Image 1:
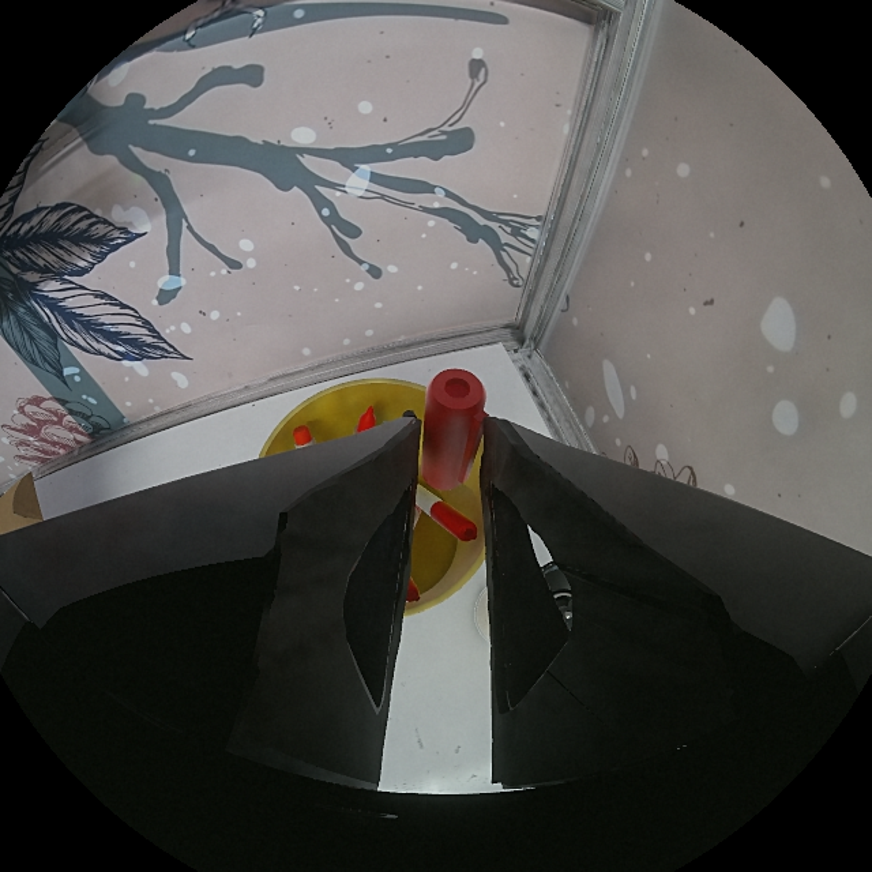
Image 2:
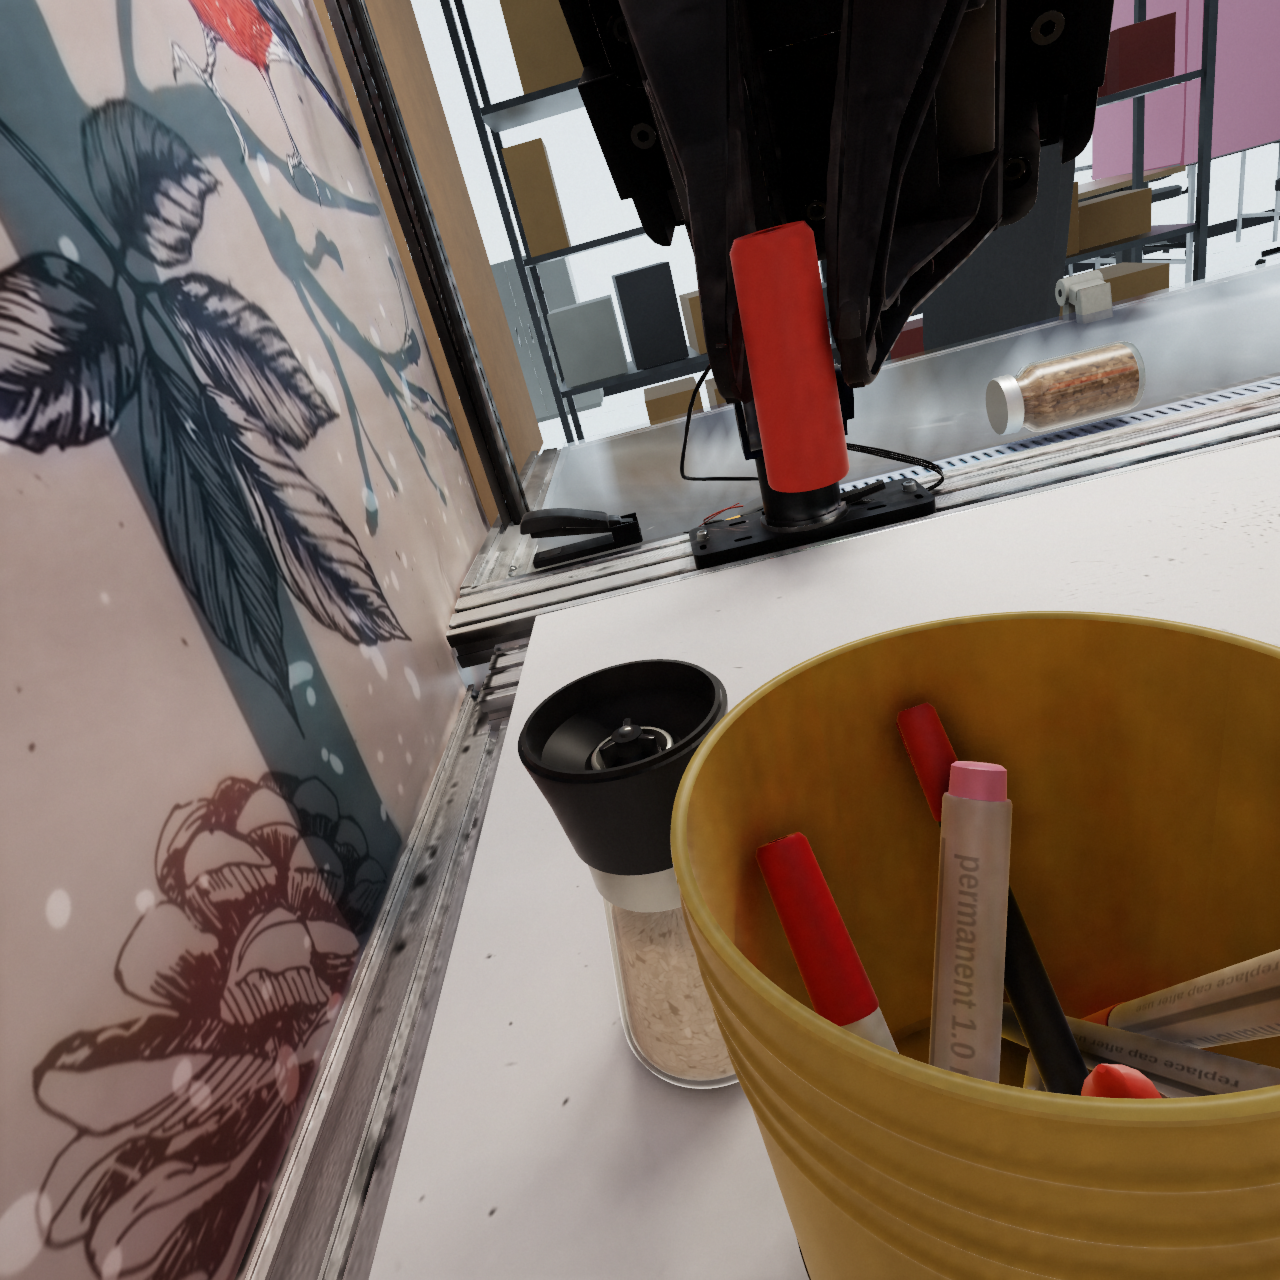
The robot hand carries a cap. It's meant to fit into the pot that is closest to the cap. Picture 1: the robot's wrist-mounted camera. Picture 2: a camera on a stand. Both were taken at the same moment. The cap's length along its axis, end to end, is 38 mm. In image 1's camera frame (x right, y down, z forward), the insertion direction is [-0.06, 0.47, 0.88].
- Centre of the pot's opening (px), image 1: (371, 484)
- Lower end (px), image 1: (443, 469)
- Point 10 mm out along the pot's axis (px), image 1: (368, 476)
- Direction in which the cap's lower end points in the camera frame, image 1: [-0.05, 0.51, 0.86]
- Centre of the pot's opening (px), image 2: (1015, 772)
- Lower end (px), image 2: (808, 477)
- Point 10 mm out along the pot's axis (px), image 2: (1012, 722)
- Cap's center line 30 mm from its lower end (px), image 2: (778, 288)
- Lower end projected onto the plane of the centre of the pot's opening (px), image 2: (850, 733)
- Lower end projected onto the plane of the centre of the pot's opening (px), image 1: (433, 514)
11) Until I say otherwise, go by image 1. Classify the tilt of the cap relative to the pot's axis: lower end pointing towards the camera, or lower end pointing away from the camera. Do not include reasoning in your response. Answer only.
Towards
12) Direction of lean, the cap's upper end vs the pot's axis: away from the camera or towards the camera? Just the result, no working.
Away
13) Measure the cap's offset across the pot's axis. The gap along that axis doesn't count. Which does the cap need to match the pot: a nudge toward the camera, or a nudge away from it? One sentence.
It needs a nudge away from the camera.
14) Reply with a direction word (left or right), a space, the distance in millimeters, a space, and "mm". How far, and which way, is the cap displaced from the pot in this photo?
right 26 mm
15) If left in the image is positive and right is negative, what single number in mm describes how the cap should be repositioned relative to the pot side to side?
+26 mm
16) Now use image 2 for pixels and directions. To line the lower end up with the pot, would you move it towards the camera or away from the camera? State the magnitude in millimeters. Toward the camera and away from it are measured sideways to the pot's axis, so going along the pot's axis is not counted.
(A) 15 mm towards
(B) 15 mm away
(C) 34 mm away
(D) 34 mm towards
A
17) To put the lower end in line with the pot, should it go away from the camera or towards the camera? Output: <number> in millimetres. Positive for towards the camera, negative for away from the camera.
15
